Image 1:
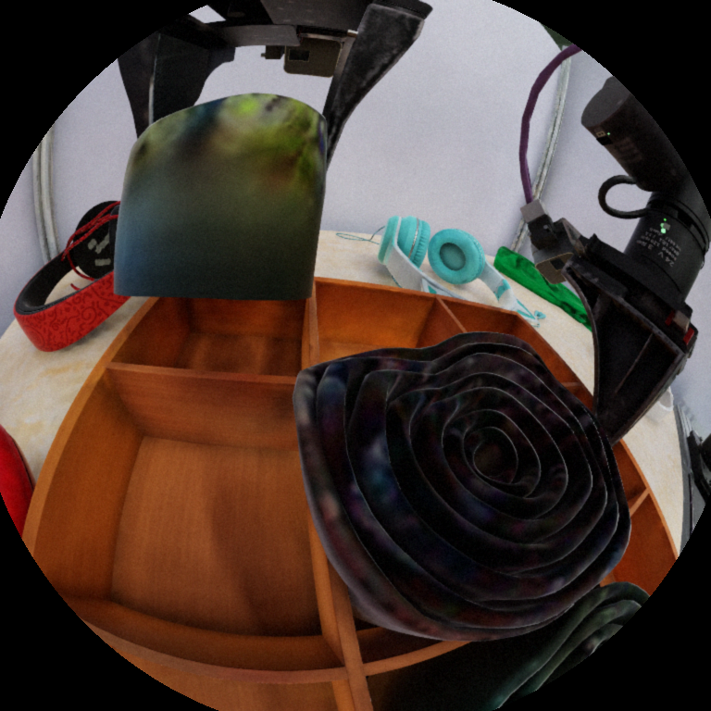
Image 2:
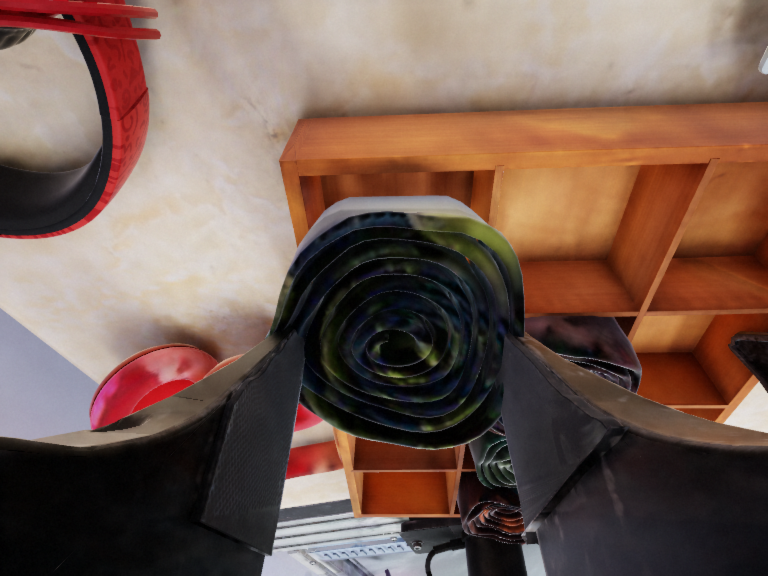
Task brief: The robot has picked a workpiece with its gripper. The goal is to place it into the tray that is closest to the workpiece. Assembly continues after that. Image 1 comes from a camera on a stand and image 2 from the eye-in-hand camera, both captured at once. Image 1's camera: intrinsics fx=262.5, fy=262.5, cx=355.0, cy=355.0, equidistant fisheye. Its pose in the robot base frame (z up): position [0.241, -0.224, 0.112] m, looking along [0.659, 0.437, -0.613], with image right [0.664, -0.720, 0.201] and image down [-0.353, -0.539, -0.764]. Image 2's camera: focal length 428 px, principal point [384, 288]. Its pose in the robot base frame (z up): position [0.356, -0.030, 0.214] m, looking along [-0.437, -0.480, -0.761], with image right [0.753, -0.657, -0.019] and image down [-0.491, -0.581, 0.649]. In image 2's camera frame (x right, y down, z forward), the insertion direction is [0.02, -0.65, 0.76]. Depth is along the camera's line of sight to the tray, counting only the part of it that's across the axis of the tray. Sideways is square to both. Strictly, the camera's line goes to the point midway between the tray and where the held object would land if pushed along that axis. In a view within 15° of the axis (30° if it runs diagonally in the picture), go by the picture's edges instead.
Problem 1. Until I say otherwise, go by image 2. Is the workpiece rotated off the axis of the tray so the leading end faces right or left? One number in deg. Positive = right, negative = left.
+1
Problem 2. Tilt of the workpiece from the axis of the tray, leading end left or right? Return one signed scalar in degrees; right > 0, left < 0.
+1
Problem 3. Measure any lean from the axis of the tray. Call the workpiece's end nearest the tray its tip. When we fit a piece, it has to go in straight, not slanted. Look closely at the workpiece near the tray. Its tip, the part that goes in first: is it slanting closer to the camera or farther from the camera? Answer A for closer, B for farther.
B
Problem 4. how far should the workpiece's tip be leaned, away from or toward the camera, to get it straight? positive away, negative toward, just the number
-20°
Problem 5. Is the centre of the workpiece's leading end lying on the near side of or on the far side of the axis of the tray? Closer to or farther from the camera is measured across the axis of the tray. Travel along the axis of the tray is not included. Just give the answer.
Far side
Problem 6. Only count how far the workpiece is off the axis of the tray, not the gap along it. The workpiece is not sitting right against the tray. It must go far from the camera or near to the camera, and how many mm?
Near to the camera, by 5.9 mm.
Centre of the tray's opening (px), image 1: [224, 309]
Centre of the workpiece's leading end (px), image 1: [217, 287]
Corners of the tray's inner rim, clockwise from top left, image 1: [181, 273], [309, 279], [311, 377], [109, 362]
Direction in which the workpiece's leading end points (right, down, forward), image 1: [-0.13, 0.94, 0.31]
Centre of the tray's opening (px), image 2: [398, 253]
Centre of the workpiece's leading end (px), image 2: [397, 282]
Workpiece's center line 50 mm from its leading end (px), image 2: [396, 330]
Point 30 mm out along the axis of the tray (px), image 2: [398, 295]
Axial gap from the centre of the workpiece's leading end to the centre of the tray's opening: 14.2 mm
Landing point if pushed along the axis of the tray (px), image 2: [397, 263]
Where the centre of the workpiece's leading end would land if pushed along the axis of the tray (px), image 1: [219, 316]
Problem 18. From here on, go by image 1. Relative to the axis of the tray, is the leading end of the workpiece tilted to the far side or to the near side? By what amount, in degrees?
Near side, 20°
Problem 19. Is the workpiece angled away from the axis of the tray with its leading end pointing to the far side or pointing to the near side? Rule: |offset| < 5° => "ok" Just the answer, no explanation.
Near side
